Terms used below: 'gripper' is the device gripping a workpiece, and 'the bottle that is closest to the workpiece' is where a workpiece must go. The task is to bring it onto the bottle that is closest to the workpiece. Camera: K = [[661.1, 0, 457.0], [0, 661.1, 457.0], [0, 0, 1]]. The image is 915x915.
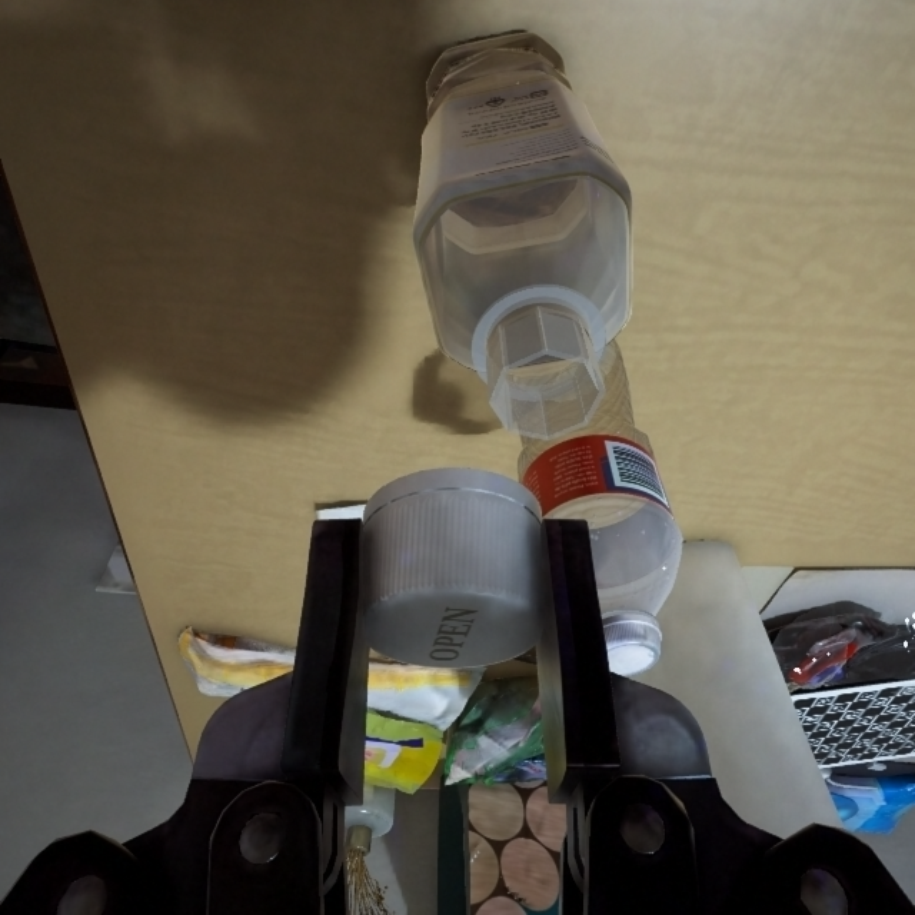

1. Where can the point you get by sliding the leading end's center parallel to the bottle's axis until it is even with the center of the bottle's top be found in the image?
(452, 384)
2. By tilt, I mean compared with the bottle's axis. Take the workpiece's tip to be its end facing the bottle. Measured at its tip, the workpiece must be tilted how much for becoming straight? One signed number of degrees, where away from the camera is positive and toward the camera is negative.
+9.1°
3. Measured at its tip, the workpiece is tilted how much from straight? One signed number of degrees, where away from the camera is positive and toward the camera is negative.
-9.1°
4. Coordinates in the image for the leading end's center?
(452, 520)
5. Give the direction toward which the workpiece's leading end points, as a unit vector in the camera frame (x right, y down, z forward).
[0.00, -0.79, 0.61]
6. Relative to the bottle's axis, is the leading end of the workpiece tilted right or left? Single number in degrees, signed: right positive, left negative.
1.3
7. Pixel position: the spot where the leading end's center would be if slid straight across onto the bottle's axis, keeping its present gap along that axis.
(570, 532)
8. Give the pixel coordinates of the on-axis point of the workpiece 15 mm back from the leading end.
(452, 599)
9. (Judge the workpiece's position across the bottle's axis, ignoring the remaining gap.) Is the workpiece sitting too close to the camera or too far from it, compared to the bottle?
Too close
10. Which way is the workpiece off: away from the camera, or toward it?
toward
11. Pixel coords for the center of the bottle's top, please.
(547, 397)
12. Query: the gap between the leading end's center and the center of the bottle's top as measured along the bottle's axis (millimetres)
39.4
